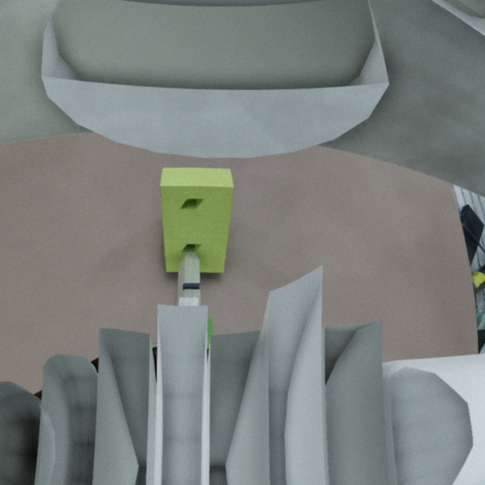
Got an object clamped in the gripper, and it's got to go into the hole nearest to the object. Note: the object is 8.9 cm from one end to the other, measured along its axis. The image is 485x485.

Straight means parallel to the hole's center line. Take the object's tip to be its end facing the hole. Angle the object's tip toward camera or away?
toward

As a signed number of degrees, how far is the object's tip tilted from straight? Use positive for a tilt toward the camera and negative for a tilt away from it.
-7°

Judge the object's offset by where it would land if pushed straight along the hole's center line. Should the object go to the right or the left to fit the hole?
It should go to the right.

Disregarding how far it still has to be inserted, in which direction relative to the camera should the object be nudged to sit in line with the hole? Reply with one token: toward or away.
toward

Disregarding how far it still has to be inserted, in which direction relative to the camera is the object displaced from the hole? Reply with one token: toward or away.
away
